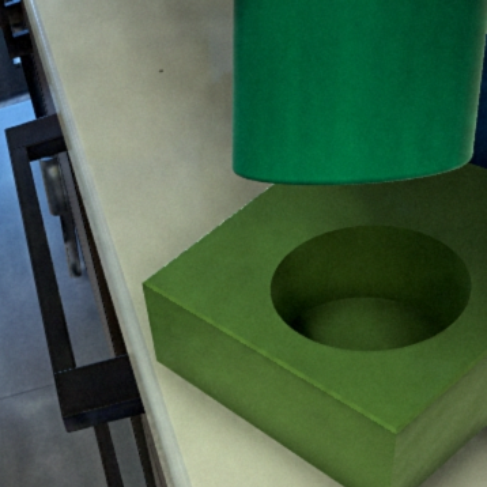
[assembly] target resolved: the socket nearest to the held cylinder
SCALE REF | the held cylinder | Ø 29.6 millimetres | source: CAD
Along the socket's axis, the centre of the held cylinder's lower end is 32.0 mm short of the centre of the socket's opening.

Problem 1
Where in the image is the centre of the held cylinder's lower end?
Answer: (345,165)
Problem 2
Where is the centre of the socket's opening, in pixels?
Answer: (366,284)
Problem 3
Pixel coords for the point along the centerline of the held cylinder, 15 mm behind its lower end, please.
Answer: (352,47)
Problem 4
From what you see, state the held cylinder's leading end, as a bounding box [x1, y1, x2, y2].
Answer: [232, 147, 471, 186]
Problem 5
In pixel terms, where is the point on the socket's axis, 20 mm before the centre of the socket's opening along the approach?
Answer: (372,187)
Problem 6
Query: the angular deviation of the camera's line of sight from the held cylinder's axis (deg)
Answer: 80°
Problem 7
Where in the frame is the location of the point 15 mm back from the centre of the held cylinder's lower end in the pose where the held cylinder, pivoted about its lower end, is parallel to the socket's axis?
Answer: (349,64)
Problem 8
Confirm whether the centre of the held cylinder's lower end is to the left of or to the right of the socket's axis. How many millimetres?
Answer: Left, 3.7 mm
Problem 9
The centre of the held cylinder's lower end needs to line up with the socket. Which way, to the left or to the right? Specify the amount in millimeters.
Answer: Right, 3.7 mm
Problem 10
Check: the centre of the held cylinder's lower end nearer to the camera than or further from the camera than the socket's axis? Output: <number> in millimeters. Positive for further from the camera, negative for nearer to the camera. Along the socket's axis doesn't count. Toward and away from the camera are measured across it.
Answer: -10.4
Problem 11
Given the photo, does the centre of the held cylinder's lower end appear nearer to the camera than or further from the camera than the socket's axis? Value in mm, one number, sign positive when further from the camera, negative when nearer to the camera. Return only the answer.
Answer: -10.4
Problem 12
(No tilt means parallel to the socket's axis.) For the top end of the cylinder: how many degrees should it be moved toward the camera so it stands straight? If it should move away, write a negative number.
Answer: +27°
